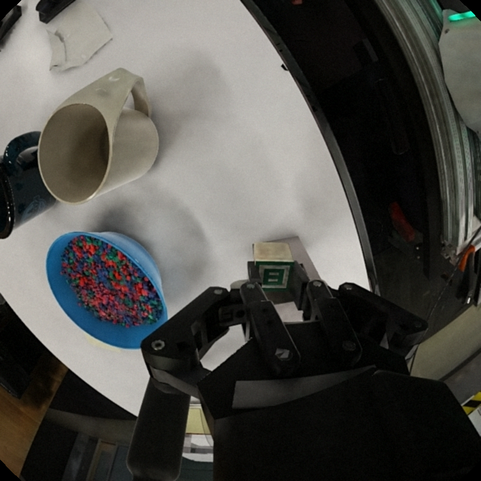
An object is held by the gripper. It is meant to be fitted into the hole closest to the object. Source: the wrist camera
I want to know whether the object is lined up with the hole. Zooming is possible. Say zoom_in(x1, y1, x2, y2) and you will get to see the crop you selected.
zoom_in(210, 230, 330, 350)
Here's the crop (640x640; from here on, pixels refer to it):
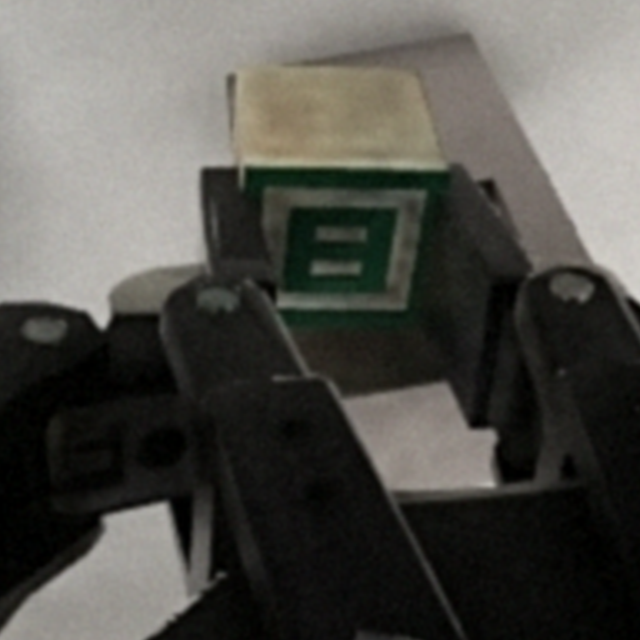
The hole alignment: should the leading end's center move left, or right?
right
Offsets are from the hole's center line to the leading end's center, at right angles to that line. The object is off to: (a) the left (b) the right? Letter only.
a
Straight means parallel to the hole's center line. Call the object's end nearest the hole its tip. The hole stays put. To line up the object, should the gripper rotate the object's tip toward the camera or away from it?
Rotate the tip 4° toward the camera.
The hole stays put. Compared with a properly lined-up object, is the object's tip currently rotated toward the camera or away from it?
The tip is rotated 4° away from the camera.
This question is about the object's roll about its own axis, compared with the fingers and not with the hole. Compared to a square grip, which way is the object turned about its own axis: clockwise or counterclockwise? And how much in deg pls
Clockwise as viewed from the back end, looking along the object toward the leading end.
3° clockwise
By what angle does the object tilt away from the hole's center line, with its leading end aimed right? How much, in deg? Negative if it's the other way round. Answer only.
-13
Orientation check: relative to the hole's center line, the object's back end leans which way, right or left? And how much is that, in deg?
13° right
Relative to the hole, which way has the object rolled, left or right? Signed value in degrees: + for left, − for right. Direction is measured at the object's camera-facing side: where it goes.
1
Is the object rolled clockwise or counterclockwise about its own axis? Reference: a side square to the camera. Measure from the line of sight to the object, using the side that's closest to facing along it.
counterclockwise
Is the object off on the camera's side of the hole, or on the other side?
the camera's side
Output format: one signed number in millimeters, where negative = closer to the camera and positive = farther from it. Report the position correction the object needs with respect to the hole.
12.7
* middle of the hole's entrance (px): [428, 238]
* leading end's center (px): [321, 267]
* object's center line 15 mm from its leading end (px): [330, 188]
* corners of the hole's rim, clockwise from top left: [331, 207], [493, 177], [536, 272], [352, 307]
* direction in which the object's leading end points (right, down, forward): [-0.02, 0.87, 0.50]
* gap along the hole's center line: 6.2 mm
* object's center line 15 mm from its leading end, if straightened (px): [308, 185]
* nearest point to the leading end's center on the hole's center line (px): [425, 207]
